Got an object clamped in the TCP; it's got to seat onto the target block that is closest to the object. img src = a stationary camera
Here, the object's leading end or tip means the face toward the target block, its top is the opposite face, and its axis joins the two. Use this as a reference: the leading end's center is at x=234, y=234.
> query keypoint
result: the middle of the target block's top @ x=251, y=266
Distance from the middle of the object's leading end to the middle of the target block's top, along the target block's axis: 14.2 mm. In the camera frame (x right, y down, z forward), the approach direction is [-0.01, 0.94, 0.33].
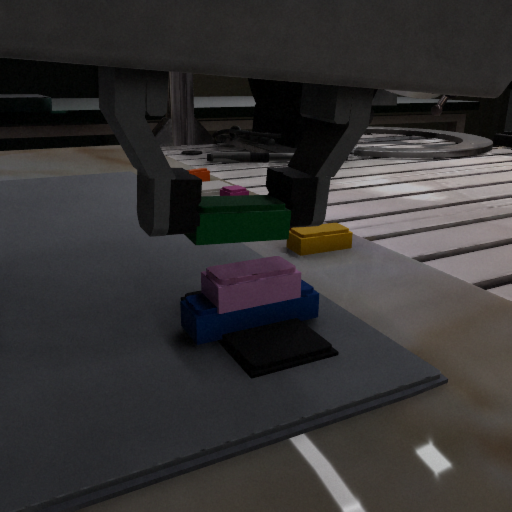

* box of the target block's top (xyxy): [204, 254, 298, 280]
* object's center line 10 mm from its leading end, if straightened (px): x=234, y=205
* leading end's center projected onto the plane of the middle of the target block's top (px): x=234, y=275
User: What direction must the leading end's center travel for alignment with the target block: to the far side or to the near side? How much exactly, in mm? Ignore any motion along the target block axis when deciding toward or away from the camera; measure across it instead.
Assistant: 8 mm to the far side
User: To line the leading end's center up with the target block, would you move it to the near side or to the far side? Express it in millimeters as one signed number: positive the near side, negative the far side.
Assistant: -8
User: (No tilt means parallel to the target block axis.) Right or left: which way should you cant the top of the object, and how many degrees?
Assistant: Left, 4 degrees
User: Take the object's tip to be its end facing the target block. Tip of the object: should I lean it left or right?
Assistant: Right.
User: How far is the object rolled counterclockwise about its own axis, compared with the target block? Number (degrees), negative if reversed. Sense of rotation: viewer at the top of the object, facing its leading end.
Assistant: -2
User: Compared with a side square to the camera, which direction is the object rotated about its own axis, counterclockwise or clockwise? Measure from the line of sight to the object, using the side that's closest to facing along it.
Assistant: counterclockwise
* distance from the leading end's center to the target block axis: 10 mm
